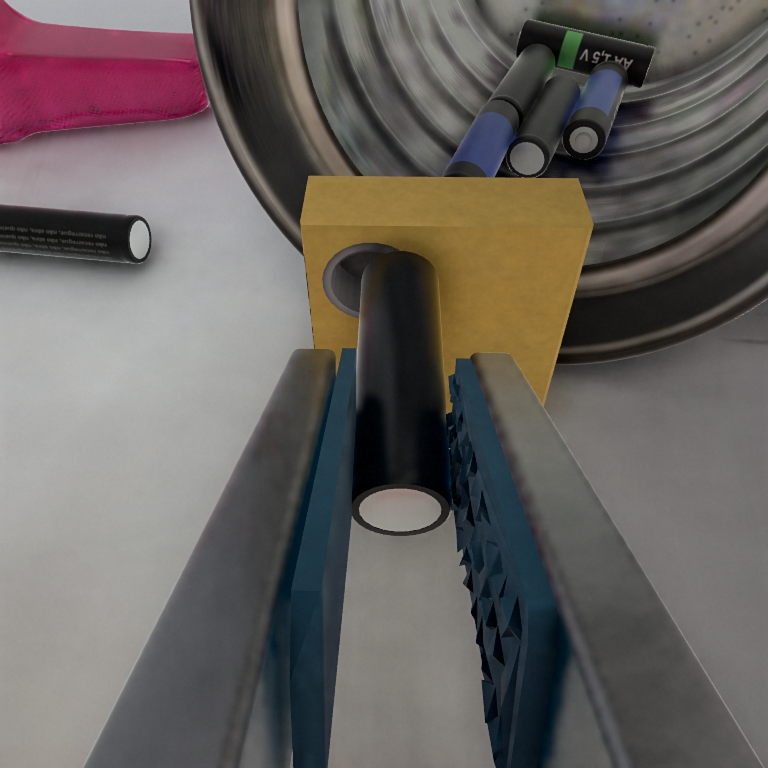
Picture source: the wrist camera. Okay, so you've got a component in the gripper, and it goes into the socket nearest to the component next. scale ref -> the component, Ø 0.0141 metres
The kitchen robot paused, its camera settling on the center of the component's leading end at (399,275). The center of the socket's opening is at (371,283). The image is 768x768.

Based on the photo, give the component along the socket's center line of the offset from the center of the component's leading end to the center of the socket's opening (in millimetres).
1

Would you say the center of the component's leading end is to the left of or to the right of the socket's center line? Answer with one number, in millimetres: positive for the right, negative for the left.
5

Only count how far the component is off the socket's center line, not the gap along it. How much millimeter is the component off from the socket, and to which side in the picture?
5 mm to the right

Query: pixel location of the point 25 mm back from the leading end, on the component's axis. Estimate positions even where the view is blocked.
(400,373)

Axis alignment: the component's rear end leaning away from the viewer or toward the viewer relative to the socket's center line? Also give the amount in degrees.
0.2° away

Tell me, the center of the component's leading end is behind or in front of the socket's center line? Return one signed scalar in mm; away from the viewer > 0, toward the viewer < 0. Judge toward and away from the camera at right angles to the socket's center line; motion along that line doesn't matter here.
-3

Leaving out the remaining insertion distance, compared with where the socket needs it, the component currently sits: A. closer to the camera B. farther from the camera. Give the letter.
A

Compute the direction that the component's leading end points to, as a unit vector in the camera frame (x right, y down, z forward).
[0.02, -0.74, 0.67]

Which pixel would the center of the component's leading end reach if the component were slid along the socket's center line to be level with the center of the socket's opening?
(400,272)

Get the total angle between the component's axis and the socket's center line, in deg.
0.3
